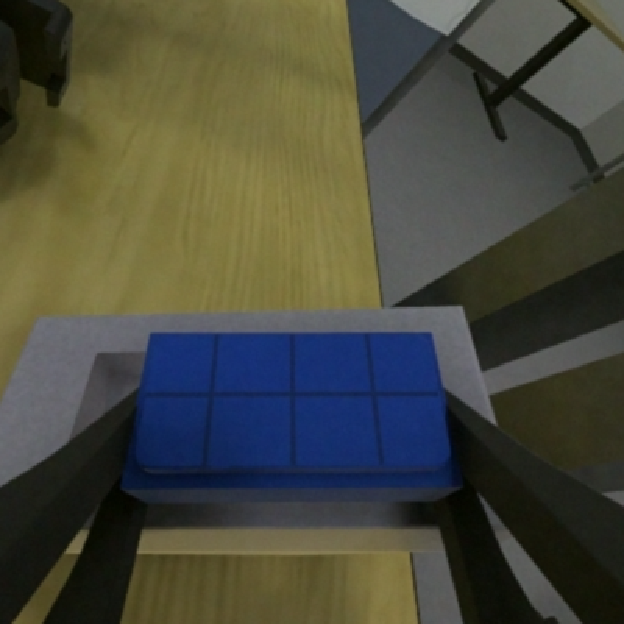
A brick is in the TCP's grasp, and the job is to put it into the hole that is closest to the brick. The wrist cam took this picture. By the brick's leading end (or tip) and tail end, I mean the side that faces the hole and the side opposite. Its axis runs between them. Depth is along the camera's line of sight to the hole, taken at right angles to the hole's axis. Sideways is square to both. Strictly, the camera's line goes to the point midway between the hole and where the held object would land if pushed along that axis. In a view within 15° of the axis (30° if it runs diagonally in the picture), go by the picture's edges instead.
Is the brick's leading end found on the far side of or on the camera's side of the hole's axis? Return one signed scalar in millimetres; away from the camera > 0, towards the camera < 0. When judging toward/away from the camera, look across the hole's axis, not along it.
-15.8

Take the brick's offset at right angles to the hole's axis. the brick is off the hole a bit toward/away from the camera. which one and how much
toward, 15.8 mm

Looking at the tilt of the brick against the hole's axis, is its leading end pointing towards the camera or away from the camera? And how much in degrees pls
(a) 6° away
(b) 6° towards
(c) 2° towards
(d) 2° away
a

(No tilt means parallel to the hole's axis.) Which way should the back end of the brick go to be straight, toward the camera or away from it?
Away from the camera, by 6°.

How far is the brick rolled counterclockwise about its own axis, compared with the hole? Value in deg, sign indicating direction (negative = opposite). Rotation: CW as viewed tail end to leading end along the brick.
1

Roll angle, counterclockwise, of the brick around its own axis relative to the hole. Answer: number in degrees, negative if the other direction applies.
1

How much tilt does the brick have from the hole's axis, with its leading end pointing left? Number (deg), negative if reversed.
2
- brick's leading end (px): [291, 427]
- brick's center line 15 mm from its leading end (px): [291, 408]
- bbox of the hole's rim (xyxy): [53, 347, 337, 487]
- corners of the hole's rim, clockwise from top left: [96, 352], [330, 347], [337, 485], [53, 487]
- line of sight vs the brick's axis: 15°
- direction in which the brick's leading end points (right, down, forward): [-0.01, 0.58, 0.81]
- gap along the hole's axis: 7.7 mm
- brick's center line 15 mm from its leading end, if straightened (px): [287, 402]
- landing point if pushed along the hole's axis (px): [292, 438]
